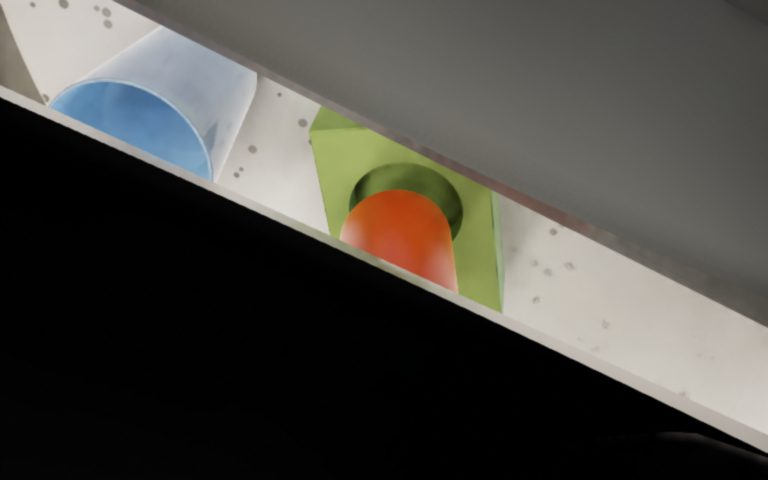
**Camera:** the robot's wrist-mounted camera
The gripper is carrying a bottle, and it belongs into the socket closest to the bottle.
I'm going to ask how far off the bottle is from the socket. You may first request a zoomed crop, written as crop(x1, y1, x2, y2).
crop(240, 120, 480, 360)
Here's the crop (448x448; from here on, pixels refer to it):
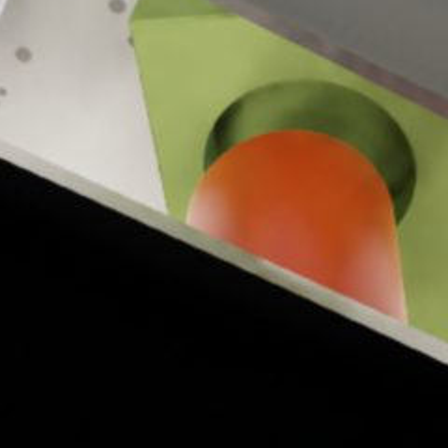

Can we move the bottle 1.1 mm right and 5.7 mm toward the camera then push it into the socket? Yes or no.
No. Swing the bottle's rear end 9° left and 12° away from the camera, pivoting on its leading end. Then make that move, and push it straight in.
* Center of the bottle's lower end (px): (290, 223)
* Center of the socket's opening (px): (308, 172)
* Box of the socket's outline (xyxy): [204, 79, 415, 259]
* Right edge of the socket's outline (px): (413, 196)
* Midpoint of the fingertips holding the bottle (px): (304, 362)
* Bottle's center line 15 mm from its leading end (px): (295, 261)
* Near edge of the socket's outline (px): (330, 80)
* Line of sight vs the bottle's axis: 24°
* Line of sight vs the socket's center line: 32°
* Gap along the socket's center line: 7.6 mm
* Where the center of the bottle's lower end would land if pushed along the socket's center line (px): (296, 198)
